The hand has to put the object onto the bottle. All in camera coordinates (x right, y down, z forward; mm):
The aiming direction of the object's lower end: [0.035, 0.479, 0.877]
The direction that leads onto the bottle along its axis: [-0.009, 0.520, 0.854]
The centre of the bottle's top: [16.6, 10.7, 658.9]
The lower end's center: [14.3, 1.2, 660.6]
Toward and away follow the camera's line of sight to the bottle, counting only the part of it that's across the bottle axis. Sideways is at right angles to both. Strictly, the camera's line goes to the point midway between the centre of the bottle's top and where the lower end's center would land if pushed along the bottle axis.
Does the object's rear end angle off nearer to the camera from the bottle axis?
yes
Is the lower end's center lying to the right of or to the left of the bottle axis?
left
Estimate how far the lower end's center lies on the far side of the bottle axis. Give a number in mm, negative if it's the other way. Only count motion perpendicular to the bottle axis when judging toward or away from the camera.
8.8
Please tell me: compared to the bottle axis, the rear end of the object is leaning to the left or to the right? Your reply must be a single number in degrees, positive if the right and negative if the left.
-2
